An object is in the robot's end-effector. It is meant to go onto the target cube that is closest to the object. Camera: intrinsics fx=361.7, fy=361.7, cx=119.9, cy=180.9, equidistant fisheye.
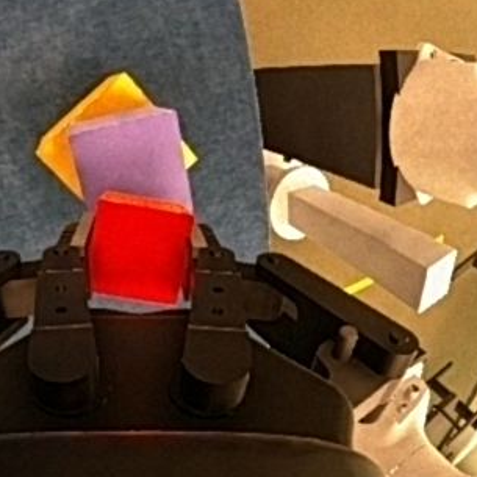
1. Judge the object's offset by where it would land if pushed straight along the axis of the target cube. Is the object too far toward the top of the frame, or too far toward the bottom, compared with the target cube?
Too far toward the bottom

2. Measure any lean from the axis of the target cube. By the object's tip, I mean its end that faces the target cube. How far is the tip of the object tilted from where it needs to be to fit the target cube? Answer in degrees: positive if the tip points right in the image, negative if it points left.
+11°

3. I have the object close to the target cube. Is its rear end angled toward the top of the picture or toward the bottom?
Top

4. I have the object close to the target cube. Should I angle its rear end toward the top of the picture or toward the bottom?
Bottom

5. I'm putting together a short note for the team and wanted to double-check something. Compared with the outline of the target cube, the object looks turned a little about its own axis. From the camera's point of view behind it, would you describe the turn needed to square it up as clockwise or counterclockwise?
Counterclockwise

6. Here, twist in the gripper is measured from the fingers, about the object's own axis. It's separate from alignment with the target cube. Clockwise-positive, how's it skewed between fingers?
+9°

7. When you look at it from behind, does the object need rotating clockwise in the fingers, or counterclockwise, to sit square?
counterclockwise
